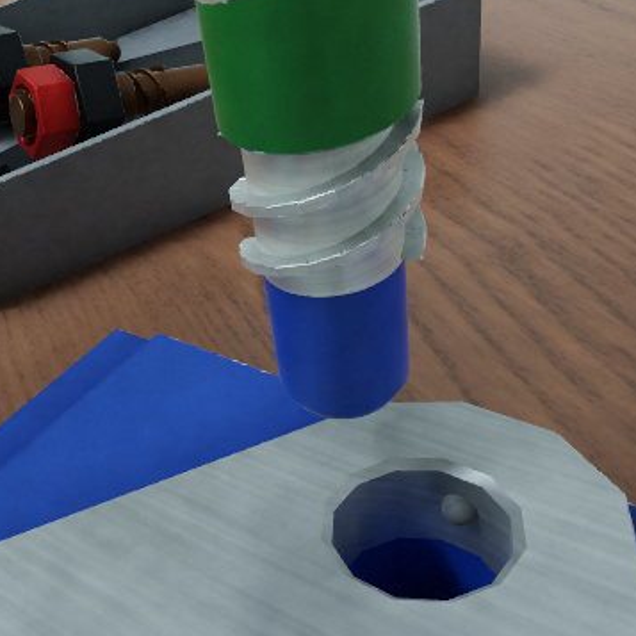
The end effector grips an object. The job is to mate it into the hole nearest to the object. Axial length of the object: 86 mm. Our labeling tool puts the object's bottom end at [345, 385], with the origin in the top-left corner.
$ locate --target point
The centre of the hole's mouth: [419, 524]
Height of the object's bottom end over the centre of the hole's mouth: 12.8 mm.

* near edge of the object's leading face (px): [345, 424]
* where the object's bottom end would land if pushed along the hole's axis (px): [350, 456]
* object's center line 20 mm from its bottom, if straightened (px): [334, 254]
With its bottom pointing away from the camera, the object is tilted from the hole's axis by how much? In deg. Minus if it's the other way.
2
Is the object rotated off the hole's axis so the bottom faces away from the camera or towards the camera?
away
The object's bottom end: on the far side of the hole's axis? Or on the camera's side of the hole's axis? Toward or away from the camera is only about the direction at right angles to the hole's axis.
far side
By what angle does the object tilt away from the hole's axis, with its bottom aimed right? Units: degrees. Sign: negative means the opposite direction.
1
